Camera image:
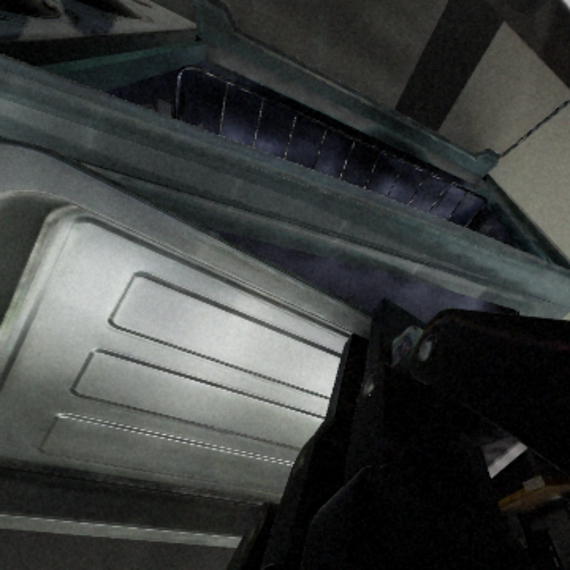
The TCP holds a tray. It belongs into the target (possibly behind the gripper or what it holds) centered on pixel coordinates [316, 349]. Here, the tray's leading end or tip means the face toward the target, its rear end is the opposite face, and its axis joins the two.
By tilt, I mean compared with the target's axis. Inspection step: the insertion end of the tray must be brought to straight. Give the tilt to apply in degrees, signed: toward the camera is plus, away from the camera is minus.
14°
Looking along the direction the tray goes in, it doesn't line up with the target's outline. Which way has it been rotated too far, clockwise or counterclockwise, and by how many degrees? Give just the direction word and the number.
clockwise 13
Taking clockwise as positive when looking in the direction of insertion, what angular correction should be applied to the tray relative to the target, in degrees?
-13°
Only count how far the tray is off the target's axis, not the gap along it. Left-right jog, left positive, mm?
-7.6 mm
